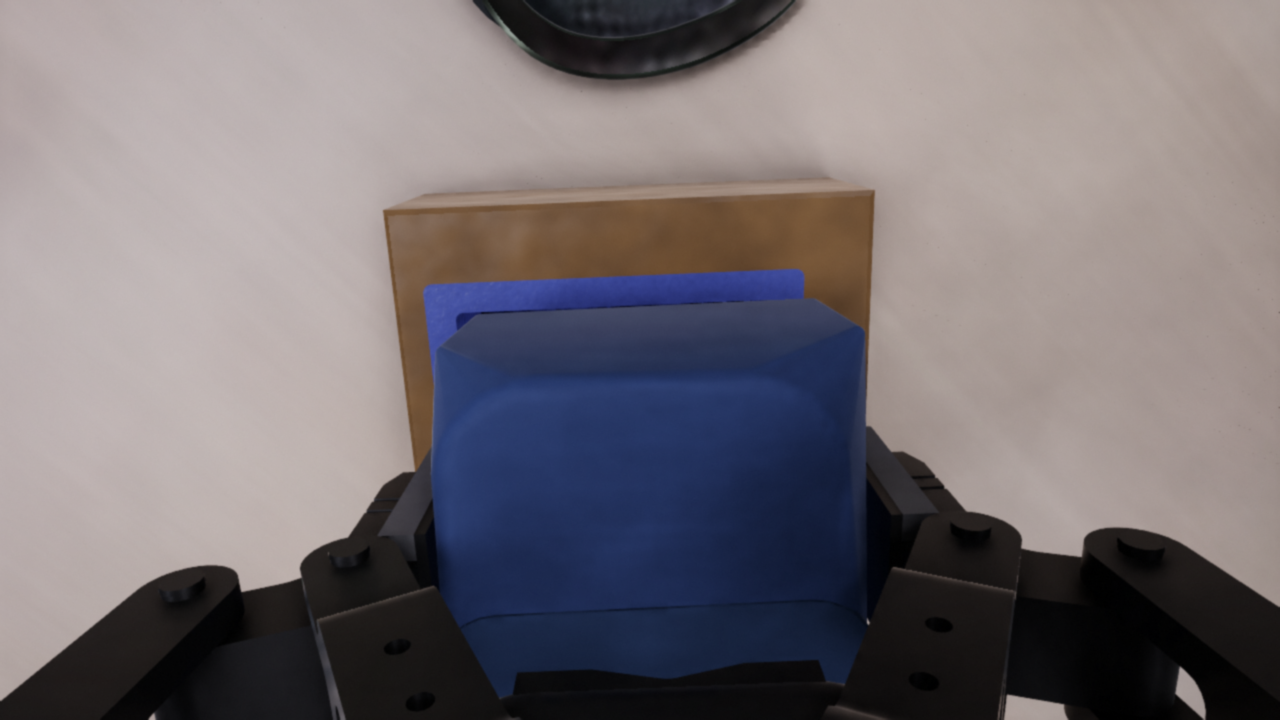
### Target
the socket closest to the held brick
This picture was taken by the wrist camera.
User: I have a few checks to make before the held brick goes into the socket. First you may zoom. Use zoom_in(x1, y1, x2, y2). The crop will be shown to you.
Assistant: zoom_in(250, 0, 970, 720)
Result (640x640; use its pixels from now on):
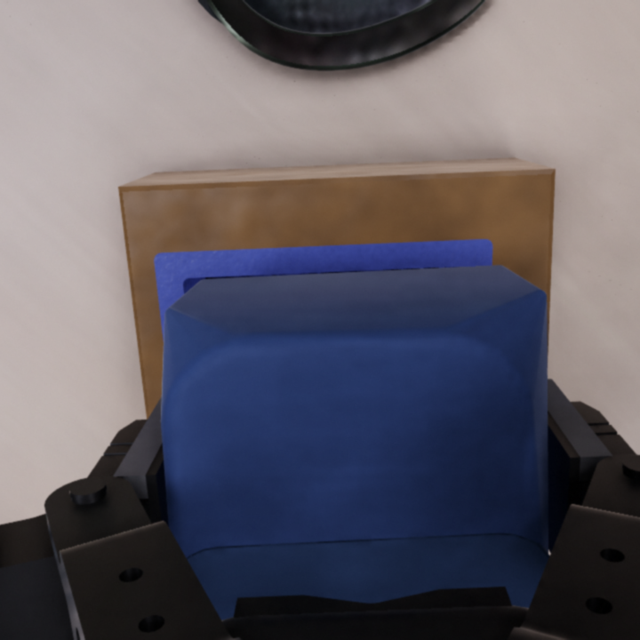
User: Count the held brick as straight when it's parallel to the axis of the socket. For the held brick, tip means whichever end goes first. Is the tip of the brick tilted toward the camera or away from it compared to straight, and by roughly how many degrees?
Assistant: Away from the camera, 4°
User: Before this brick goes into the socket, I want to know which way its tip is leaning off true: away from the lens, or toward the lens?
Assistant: Away from the lens
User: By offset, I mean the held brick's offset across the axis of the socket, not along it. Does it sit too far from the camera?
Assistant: No.
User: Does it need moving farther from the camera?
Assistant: Yes.
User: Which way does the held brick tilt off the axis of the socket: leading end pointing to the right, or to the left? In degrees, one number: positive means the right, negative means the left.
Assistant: 1
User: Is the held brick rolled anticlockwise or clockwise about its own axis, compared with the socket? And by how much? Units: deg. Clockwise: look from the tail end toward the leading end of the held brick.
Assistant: 0°
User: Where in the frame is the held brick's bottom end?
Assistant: (358, 421)
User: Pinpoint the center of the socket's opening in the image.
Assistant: (331, 407)
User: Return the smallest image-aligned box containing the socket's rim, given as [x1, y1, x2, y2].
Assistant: [182, 266, 465, 534]
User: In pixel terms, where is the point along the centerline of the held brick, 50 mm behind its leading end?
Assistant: (367, 532)
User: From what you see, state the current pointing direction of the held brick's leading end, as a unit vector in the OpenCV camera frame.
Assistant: [-0.01, -0.21, 0.98]
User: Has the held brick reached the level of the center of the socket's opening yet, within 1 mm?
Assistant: no
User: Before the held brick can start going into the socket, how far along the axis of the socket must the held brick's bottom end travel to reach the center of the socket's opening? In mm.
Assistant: 18.6 mm
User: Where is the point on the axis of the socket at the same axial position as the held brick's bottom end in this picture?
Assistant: (331, 439)
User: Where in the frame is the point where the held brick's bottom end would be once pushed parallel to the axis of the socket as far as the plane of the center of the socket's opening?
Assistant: (355, 389)
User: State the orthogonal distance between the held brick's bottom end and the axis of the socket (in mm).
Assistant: 7.4 mm
